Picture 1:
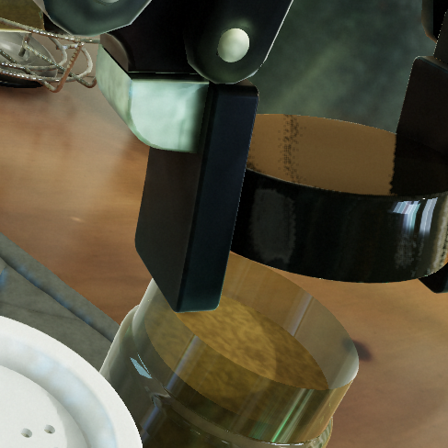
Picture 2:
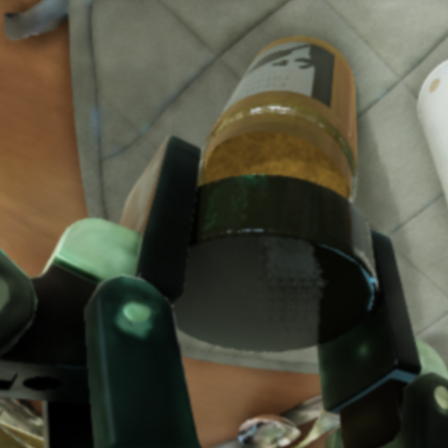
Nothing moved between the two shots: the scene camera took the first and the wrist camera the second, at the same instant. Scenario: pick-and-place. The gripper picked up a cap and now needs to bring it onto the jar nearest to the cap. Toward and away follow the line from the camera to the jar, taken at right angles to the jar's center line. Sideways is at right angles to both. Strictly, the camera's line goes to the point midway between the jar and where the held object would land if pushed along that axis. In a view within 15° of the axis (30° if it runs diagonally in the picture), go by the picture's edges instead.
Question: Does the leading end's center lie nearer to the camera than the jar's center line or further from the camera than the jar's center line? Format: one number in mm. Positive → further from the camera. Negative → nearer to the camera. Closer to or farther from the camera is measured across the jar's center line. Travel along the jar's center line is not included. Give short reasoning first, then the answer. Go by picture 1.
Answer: Picture 1: leading end at (316, 224), jar at (237, 350)
Picture 2: leading end at (263, 248), jar at (274, 187)
Let g be the gap along the axis, d the offset away from picture 1's camera, and s the offset to the right in picture 1
s ≈ 2.1 mm
In picture 1 it looks 25.0 mm out along the axis: 0.87 g + 0.48 d = 25.0
In picture 2 it looks 1.2 mm across the axis (right is positive): -0.88 d - 0.47 s = 1.2
Solving: g = 30.1 mm, d = -2.5 mm
Answer: -2.5
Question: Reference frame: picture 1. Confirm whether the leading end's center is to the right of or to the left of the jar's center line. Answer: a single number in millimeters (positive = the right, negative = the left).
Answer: 2.1
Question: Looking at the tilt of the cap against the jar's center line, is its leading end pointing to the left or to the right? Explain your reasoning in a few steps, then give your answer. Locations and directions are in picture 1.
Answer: Leading end at (316, 224)
10 mm back along its center line: (325, 169)
If it were straight, that would be at (342, 174)
The difference has a component of 17.7 px to the left
At about 6.1 px/mm, that's 17.7 / 6.1 = 2.9 mm
Its tail end leans asin(2.9 / 10) = 17° that way, so its leading end points to the right
Answer: Right
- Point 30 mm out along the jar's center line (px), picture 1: (307, 214)
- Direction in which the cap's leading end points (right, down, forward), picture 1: [-0.10, 0.97, 0.24]
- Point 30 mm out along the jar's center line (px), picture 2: (255, 258)
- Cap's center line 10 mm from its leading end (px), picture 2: (262, 288)
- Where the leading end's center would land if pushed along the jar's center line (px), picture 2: (281, 179)
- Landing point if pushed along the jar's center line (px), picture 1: (244, 362)
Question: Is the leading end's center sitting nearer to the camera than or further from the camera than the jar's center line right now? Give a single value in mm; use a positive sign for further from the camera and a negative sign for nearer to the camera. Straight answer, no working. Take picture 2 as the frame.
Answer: -3.1
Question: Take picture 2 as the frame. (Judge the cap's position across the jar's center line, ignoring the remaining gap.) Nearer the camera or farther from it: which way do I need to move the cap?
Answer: Farther from it.
